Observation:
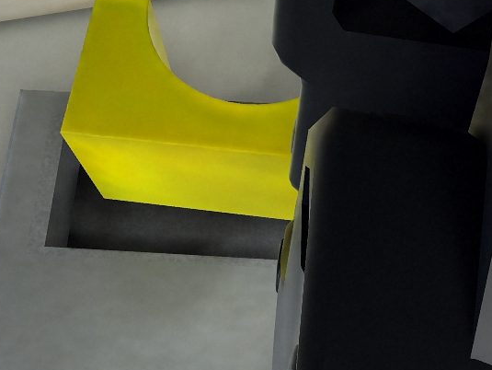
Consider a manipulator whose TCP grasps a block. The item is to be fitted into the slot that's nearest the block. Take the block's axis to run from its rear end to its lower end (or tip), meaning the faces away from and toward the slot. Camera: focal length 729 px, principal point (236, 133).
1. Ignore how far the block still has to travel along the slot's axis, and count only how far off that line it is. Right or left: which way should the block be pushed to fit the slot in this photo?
It should be pushed to the left.
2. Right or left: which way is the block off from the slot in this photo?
It's off to the right.
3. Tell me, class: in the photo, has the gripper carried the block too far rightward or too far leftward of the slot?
It has carried it too far rightward.
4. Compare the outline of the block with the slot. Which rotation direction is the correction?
Counterclockwise
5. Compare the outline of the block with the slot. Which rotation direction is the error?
Clockwise
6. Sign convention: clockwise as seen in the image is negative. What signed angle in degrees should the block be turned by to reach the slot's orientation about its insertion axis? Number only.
6
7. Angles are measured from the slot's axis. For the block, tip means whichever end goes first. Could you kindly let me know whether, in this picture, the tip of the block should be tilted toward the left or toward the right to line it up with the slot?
The tip should be tilted toward the left.
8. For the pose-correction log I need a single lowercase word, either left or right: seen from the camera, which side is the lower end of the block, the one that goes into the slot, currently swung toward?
right
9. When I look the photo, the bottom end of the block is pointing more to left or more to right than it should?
right
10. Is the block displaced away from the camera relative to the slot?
Yes
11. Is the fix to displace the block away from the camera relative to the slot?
No
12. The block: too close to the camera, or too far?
Too far
